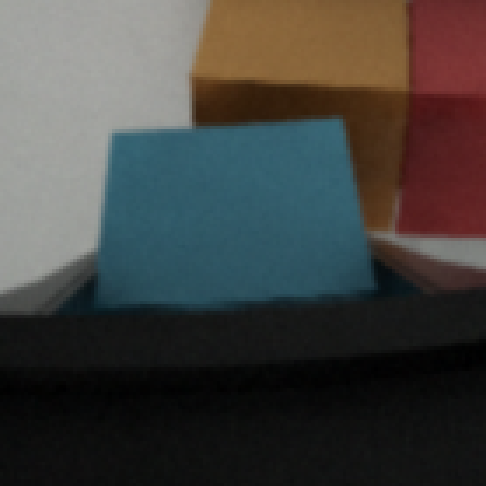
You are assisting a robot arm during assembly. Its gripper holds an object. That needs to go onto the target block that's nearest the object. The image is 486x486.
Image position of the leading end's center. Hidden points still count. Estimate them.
[233, 207]
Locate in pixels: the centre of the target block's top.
[296, 161]
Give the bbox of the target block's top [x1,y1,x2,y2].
[188, 75, 411, 234]
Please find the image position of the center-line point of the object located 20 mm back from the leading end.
[237, 288]
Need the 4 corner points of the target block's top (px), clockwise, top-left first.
[188, 75], [411, 89], [392, 234], [197, 220]
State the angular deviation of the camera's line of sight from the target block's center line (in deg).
45.5 deg
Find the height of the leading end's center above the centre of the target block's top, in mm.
13.1 mm
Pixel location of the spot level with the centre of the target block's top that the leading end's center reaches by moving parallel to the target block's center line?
[242, 158]
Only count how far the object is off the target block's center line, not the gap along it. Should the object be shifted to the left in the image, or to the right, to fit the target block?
It should be shifted to the right.
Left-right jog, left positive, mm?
-10.4 mm
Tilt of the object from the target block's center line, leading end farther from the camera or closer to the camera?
Farther
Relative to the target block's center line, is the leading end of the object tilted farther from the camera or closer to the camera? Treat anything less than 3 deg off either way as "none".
Farther
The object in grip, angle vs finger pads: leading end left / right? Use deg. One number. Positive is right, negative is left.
0.8
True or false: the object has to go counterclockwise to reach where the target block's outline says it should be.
False.
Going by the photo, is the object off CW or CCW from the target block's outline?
It's off 2.5° CCW.
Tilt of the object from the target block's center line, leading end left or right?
Left
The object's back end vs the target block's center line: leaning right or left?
Right
